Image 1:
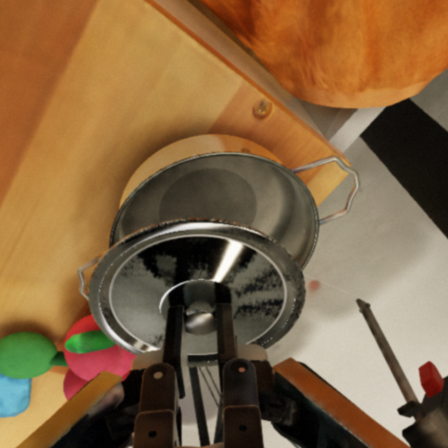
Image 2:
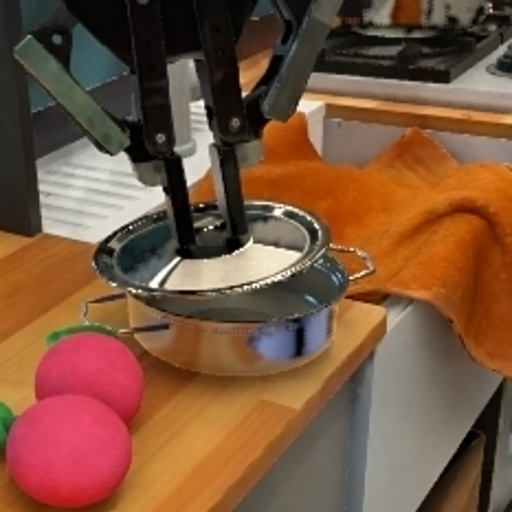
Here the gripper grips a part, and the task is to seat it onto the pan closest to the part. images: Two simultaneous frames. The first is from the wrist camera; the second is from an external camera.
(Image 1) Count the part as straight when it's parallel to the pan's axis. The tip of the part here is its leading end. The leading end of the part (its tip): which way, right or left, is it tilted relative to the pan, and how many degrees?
Right, 7°
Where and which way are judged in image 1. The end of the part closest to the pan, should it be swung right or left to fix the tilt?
It should be swung left.
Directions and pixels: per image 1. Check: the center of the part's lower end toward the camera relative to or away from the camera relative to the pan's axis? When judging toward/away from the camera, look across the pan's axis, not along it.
away
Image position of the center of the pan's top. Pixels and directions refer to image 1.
(219, 249)
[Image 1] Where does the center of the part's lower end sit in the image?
(199, 302)
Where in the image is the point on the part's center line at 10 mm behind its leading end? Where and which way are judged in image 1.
(200, 318)
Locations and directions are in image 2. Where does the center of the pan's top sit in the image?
(231, 272)
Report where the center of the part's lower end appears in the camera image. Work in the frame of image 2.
(209, 249)
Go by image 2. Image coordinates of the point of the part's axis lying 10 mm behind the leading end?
(206, 227)
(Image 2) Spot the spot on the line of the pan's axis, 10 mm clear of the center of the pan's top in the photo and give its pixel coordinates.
(231, 251)
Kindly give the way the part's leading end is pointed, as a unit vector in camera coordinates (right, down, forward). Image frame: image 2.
[0.19, 0.92, 0.35]
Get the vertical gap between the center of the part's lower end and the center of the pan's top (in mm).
17.9 mm
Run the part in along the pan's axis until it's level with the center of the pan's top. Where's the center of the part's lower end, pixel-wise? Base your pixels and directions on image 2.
(209, 287)
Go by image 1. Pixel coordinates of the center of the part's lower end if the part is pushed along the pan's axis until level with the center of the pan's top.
(194, 276)
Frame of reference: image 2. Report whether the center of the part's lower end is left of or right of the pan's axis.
left
